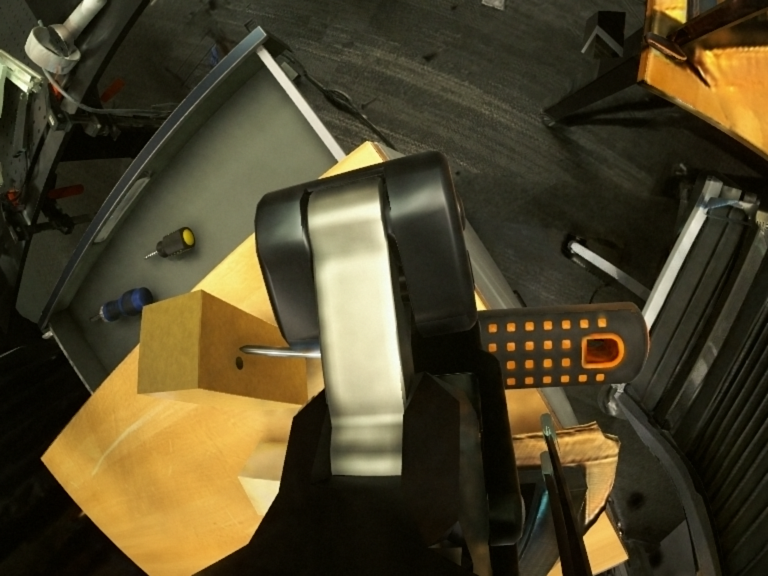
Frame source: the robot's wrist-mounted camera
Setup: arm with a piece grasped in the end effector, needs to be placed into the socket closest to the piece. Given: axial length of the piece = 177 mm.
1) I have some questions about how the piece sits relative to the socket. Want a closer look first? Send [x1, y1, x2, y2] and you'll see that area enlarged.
[210, 310, 310, 410]
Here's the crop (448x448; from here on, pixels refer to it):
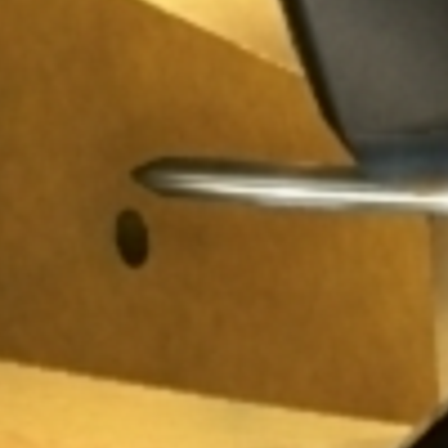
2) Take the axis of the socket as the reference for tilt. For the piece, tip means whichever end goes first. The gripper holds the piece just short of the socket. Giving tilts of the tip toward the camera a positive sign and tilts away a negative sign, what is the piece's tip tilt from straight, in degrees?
-7°
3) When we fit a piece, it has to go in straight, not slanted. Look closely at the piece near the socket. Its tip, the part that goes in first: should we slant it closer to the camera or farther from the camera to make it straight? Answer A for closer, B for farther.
A
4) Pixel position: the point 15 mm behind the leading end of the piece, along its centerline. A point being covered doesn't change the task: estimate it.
[239, 178]
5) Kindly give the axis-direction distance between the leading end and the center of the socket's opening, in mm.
1.5
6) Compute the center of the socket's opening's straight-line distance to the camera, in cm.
19.6 cm
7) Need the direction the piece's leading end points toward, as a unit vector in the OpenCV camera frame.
[-0.93, 0.07, 0.36]
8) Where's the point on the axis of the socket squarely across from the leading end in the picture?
[143, 236]
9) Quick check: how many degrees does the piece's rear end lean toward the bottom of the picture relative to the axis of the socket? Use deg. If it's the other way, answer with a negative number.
9
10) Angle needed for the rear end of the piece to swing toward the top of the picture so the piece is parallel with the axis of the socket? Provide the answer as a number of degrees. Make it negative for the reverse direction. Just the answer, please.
9
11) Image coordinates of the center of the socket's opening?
[132, 238]
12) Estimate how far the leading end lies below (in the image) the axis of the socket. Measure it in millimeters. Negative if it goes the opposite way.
-6.7
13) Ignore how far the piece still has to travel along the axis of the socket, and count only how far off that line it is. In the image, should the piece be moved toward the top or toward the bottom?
Bottom
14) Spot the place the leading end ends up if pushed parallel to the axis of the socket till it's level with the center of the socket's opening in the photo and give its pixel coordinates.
[124, 177]
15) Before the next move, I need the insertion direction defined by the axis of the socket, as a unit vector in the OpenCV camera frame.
[-0.95, 0.21, 0.23]
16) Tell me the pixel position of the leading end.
[135, 175]
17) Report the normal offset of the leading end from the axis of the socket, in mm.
6.8
